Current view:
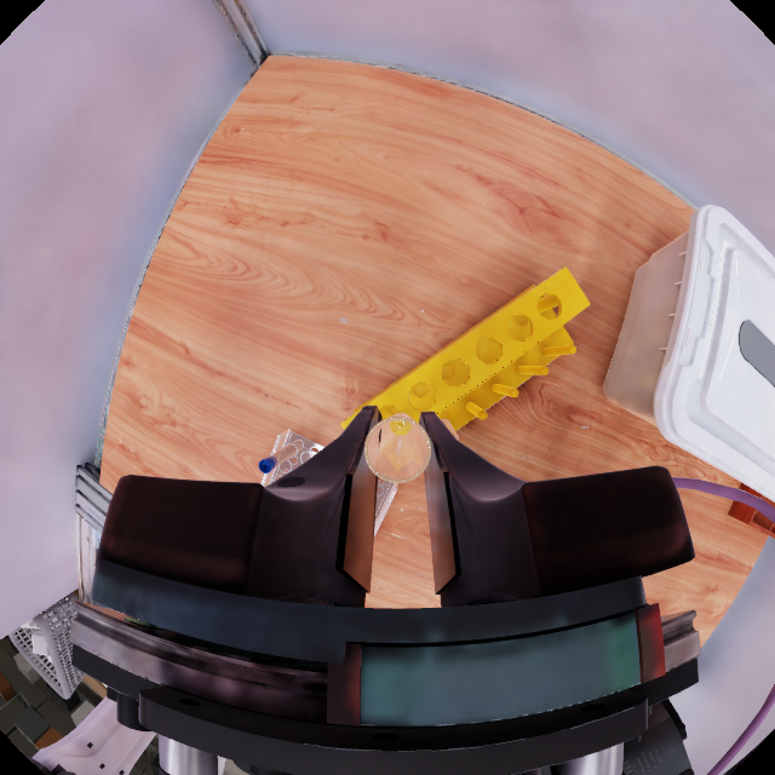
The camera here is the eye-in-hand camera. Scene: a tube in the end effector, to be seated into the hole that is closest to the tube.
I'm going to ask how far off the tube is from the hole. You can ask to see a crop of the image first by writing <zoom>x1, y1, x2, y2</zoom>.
<zoom>330, 350, 460, 480</zoom>
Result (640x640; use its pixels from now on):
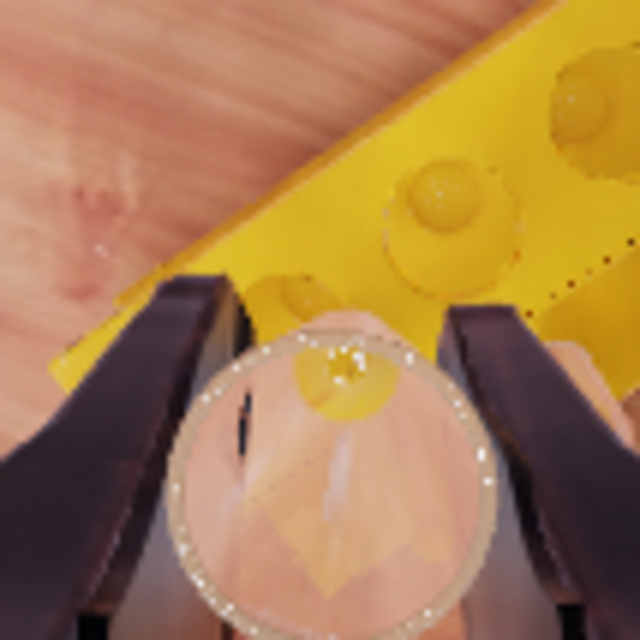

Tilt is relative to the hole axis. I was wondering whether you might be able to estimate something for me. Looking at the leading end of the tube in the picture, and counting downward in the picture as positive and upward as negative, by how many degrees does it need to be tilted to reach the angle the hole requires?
-7°

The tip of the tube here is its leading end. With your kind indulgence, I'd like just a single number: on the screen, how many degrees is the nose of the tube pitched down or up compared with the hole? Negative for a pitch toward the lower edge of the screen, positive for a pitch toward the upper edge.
-7°

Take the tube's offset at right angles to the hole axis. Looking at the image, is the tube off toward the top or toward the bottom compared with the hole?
It's off toward the bottom of the image.

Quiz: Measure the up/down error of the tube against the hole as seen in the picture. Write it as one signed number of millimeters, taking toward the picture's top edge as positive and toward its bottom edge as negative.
-2.8 mm

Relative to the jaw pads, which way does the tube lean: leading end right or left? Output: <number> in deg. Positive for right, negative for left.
0

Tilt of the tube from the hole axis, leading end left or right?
left

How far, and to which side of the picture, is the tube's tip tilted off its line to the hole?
2° to the left

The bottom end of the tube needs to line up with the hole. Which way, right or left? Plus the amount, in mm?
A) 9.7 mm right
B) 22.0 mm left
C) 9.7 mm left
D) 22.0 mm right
C

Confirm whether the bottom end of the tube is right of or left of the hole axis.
right
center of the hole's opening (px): (287, 343)
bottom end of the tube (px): (346, 366)
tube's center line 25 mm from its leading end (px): (346, 373)
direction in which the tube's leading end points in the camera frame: [0.04, 0.06, 1.00]

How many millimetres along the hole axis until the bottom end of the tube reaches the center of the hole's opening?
Can't tell exactly from nearly end-on: roughly 0 to 28 mm. A side view would help.
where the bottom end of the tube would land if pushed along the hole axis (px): (347, 361)
